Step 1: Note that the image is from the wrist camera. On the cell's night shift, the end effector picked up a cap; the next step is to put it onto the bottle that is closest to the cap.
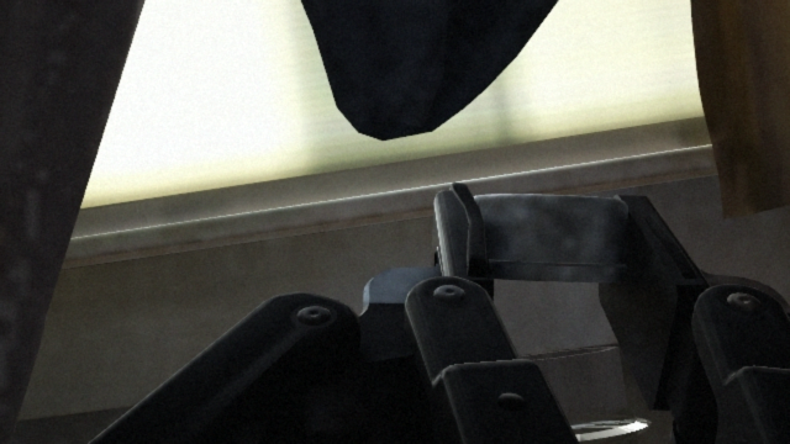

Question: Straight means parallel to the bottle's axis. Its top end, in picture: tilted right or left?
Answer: right
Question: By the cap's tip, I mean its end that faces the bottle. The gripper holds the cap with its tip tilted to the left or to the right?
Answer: The tip is tilted to the left.
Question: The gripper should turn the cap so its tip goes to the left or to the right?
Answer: So the tip goes to the right.
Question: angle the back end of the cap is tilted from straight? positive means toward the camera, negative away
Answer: +4°
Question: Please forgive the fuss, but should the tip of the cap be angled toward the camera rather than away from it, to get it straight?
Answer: Yes
